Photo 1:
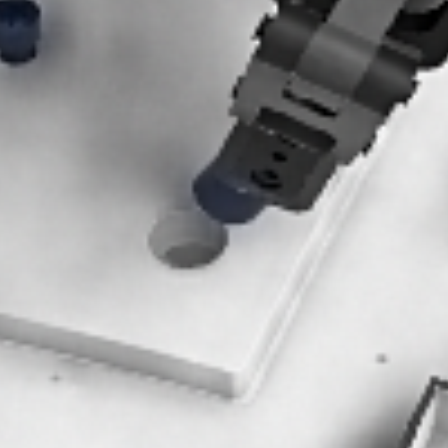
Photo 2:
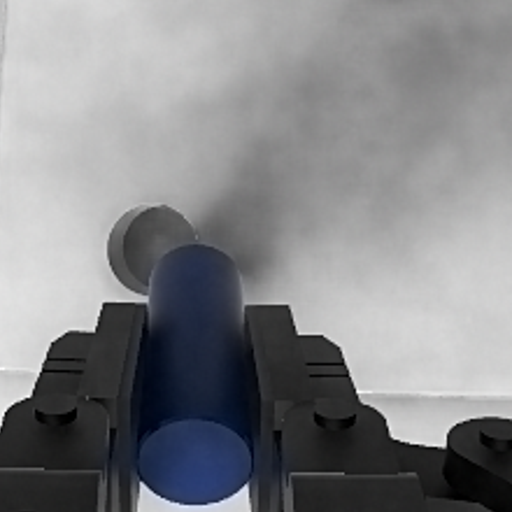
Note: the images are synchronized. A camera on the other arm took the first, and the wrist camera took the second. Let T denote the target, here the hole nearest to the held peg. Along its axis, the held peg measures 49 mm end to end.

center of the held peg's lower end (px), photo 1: (226, 196)
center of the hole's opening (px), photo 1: (187, 238)
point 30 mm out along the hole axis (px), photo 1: (182, 162)
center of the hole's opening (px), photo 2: (152, 249)
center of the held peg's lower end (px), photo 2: (195, 284)
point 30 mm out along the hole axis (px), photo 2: (118, 254)
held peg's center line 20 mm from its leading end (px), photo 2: (195, 346)
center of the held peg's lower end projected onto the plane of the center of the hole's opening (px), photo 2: (201, 281)
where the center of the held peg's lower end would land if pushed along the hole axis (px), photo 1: (227, 215)

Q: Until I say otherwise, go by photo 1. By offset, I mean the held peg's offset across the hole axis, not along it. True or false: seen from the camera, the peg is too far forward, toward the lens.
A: False

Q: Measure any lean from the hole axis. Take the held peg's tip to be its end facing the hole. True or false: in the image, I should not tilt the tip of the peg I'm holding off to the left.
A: True

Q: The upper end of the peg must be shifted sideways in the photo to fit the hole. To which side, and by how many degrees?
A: Left, 27°

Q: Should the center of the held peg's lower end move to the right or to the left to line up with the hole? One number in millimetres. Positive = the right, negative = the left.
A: -9

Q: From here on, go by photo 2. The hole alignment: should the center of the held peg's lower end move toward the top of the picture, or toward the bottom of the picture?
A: up
